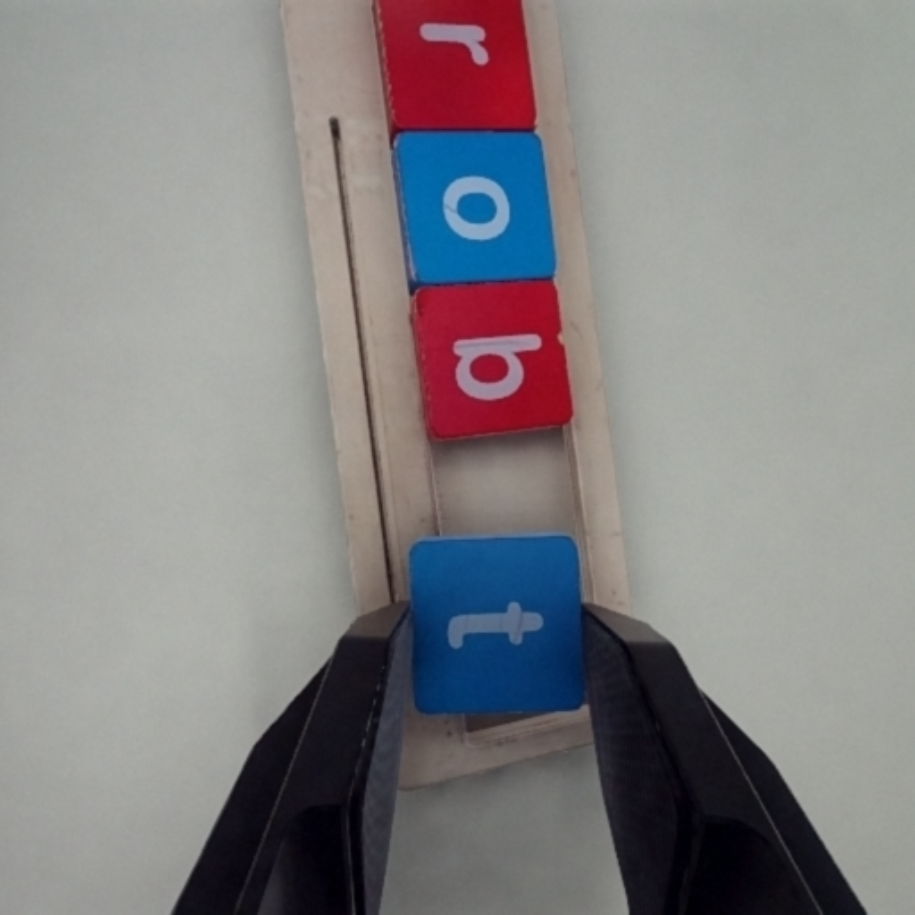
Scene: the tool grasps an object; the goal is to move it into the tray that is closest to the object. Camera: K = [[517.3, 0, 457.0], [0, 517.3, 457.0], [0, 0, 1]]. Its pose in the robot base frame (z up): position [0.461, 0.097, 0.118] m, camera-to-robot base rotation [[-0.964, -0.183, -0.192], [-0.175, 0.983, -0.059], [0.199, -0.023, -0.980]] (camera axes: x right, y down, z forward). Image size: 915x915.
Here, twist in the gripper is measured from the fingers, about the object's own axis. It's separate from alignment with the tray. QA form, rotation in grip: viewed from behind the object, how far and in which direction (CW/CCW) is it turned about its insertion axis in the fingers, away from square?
4° CCW
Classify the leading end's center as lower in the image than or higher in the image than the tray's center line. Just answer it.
lower
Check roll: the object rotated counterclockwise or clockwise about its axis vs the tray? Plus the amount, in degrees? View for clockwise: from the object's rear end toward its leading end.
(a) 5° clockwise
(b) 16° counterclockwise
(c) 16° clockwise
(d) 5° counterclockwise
a
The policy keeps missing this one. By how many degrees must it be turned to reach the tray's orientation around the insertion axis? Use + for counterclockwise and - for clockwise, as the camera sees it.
5°
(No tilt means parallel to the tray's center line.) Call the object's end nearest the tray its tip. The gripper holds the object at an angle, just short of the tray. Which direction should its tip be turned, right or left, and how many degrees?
Left, 14 degrees
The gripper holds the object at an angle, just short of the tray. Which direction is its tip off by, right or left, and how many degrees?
Right, 14 degrees
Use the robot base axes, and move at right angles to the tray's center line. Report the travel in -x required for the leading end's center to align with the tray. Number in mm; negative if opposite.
7.2
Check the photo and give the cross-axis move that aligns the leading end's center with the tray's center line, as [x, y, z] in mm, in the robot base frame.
[-7.2, -6.4, 0.0]
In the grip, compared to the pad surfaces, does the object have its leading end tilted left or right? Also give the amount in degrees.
1° right
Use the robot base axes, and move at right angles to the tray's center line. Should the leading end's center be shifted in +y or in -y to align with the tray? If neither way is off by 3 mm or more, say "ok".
-y
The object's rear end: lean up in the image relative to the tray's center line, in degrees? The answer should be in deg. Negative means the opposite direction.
2
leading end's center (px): (494, 613)
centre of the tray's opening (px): (520, 578)
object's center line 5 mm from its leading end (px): (495, 619)
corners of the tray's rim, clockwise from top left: (427, 436), (571, 419), (609, 712), (466, 747)
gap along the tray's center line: 7.8 mm
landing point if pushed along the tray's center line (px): (484, 603)
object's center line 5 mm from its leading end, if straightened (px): (501, 619)
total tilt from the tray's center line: 14°
